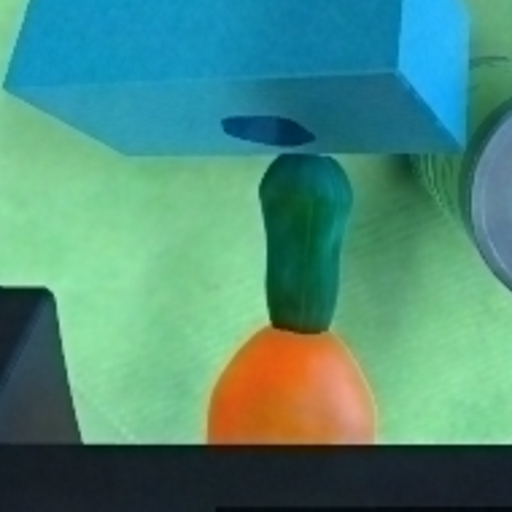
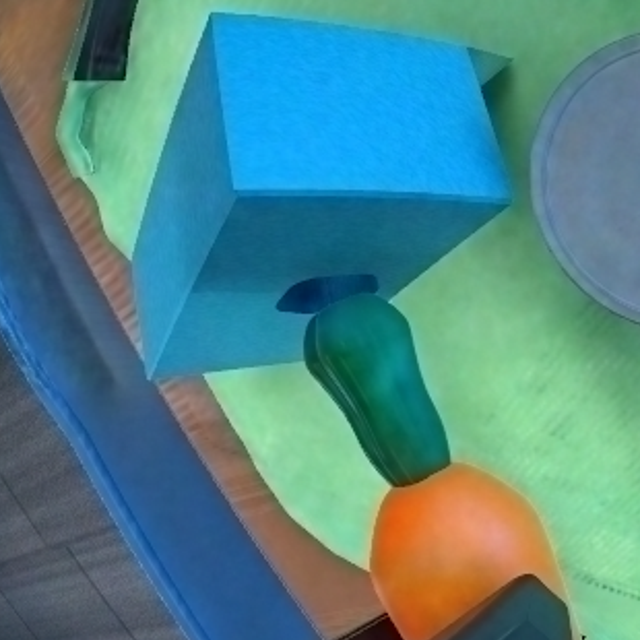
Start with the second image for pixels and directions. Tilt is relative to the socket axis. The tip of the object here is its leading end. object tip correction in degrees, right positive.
13
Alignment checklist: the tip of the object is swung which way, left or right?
left
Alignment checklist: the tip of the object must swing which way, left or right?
right
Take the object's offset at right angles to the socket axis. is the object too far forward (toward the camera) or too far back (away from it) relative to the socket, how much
too far forward, 11.3 mm
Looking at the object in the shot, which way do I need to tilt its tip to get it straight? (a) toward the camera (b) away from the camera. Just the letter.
b
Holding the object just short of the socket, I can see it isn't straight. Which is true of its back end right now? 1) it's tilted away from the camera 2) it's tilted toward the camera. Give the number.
1
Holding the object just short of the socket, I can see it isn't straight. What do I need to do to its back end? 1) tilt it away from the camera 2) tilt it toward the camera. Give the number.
2
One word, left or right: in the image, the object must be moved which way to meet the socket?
left
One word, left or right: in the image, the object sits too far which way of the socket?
right
